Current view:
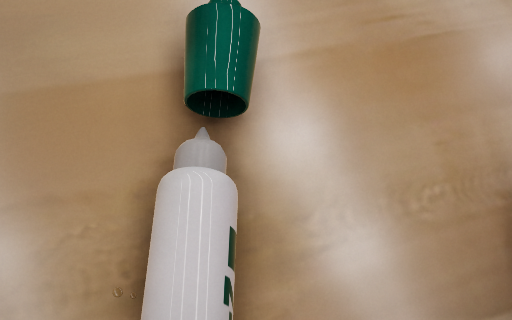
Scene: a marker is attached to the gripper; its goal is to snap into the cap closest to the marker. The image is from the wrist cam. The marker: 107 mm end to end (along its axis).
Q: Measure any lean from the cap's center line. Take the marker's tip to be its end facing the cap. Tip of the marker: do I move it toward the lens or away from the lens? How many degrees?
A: Toward the lens, 10°
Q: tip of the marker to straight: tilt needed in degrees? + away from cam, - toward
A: -10°
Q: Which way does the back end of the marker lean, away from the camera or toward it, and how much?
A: Toward the camera, 10 degrees.
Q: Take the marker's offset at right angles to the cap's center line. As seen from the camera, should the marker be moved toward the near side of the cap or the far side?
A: near
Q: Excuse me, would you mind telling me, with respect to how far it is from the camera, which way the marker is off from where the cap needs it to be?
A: Too far from the camera
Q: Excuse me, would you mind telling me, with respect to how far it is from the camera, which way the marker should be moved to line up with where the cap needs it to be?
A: Nearer the camera
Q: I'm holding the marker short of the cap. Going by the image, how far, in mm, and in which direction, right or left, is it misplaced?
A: 3 mm, left
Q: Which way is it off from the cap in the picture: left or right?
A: Left
